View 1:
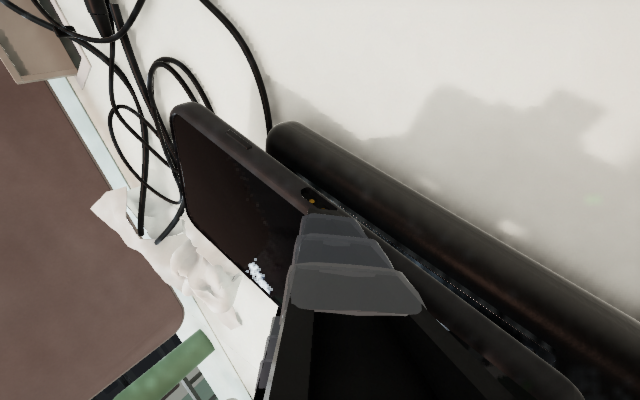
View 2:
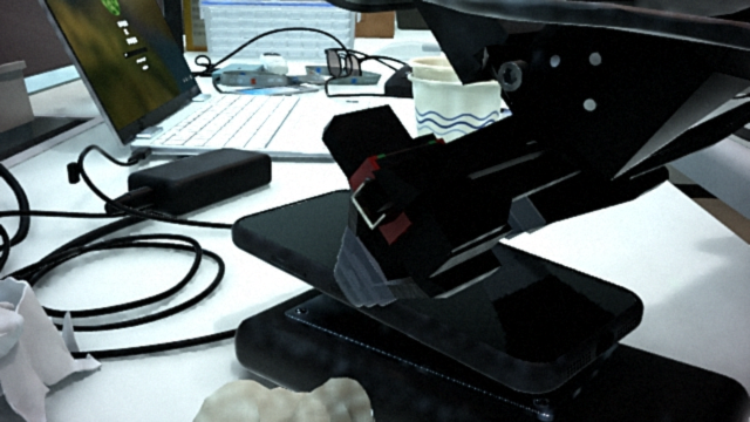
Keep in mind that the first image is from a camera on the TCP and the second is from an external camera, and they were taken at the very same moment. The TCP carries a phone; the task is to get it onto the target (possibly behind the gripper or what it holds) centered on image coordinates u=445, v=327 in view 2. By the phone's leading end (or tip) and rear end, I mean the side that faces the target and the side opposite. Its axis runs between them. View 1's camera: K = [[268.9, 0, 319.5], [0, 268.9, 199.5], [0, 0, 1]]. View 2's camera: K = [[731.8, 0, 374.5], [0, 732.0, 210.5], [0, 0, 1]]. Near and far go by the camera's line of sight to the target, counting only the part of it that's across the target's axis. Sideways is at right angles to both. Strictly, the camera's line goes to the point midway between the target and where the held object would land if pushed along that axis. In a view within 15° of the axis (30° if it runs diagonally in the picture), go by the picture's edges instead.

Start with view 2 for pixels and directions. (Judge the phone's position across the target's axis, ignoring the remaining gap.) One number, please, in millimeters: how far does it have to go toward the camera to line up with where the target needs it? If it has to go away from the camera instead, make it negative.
+16 mm

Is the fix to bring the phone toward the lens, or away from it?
Toward the lens, 16 mm.

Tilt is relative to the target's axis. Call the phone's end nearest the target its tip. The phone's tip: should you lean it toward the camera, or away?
toward

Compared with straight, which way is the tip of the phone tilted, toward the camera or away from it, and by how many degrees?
Away from the camera, 3°

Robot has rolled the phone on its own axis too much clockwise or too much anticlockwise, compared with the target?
clockwise

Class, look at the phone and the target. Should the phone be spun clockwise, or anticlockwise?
anticlockwise

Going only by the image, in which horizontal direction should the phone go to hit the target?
Rightward

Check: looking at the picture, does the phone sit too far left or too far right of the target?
Too far left

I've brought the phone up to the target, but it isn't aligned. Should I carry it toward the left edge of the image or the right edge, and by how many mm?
The right edge, 12 mm

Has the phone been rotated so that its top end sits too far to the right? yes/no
yes

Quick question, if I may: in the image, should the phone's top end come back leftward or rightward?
It should come back 2° leftward.

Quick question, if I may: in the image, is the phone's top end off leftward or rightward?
It is off 2° rightward.
